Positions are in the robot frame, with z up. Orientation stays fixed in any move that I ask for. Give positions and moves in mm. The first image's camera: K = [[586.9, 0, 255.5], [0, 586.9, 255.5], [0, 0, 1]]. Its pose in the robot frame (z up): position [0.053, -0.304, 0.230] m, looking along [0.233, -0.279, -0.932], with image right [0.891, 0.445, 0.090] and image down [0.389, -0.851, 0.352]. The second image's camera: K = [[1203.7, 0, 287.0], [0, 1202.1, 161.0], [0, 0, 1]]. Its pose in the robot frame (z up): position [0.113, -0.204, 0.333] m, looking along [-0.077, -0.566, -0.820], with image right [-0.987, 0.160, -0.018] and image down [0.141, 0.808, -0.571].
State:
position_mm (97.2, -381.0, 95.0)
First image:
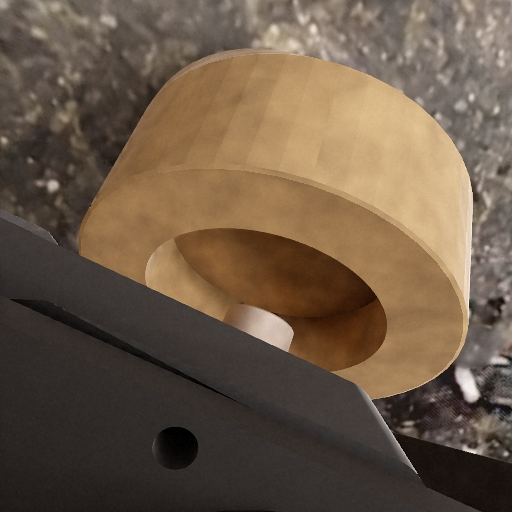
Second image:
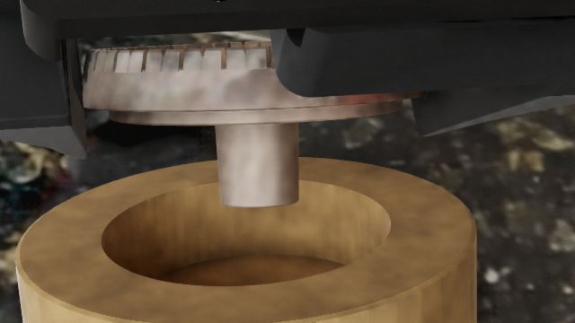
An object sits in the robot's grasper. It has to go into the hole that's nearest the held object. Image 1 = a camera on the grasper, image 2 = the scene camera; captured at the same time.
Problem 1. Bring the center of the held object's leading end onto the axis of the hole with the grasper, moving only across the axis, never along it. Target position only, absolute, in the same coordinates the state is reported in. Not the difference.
(100.2, -390.3, 88.3)
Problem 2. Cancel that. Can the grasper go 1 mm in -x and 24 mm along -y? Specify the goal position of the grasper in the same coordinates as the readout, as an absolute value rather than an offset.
(96.2, -405.0, 95.0)
